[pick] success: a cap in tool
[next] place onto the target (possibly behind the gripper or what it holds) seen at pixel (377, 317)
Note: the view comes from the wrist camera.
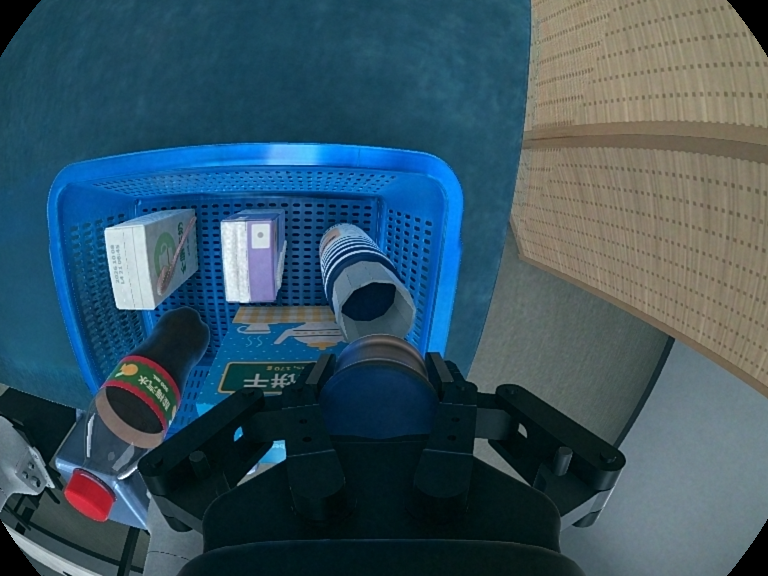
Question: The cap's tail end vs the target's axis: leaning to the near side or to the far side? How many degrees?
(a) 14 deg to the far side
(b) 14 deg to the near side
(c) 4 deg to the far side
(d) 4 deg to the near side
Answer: b
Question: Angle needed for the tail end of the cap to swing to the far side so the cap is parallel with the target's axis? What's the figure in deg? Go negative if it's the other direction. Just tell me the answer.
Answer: +14
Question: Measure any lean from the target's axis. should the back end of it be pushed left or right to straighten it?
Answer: right
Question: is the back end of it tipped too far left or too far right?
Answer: left
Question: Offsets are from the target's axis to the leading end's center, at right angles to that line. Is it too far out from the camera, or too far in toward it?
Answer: Too far out from the camera, 24.8 mm.
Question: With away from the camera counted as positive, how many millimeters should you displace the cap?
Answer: -24.8 mm
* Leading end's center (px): [380, 377]
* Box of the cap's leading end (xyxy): [334, 333, 427, 416]
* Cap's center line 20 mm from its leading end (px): [379, 398]
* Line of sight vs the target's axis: 28 deg
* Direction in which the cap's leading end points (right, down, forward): [0.02, -0.18, 0.98]
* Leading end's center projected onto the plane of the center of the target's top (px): [375, 362]
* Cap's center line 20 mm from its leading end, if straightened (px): [390, 403]
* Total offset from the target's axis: 26.8 mm
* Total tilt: 17 deg
